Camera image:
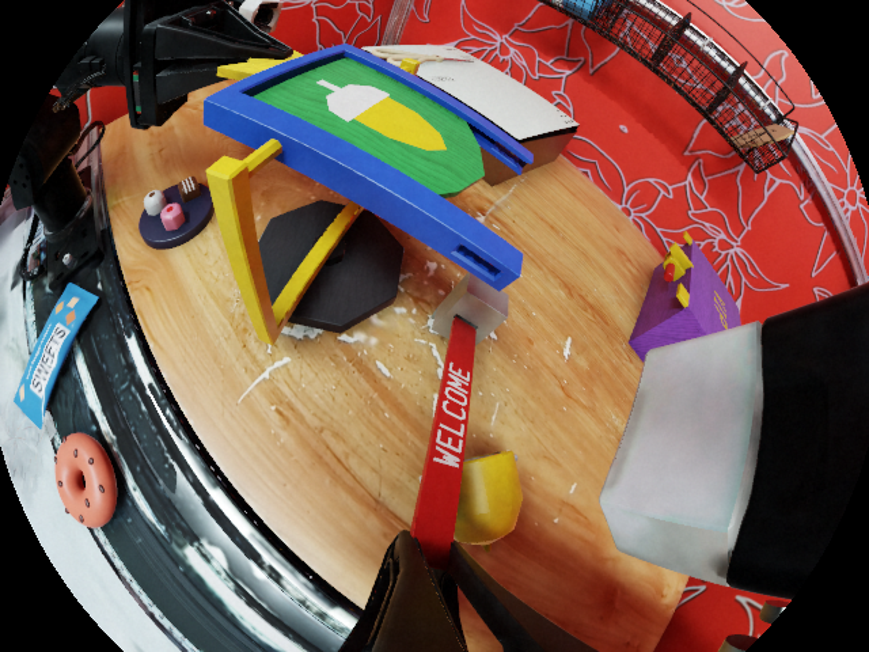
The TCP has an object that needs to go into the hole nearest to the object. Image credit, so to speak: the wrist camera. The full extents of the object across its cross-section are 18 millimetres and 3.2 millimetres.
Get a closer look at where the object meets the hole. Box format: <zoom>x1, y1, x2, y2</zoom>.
<zoom>380, 250, 520, 390</zoom>
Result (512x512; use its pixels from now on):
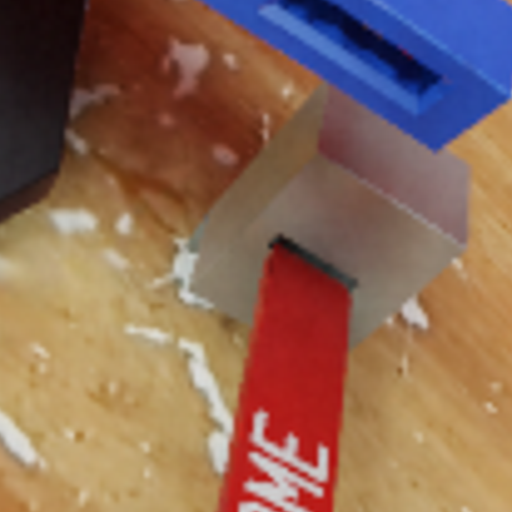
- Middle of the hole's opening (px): (313, 264)
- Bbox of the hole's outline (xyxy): [266, 233, 360, 295]
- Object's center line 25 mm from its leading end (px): (298, 351)
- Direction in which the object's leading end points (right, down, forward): [0.15, -0.58, 0.80]
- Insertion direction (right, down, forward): [0.19, -0.67, 0.72]
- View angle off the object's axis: 35.6°
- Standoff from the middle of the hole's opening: 0.7 mm
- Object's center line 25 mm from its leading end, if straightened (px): (292, 363)
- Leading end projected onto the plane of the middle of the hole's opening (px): (310, 264)

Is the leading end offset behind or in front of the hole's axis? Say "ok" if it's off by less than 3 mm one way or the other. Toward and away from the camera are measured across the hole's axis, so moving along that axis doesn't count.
ok

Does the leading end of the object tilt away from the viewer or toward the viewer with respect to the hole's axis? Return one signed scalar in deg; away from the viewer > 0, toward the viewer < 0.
6.9
